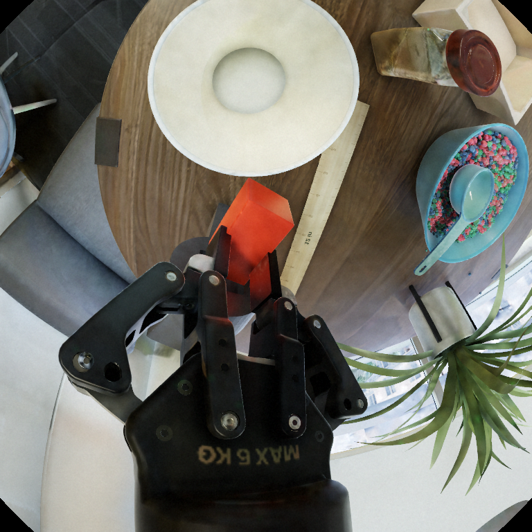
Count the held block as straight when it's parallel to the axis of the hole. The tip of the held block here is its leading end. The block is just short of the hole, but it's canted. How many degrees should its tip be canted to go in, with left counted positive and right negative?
-8°
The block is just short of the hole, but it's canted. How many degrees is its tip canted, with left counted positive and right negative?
+8°
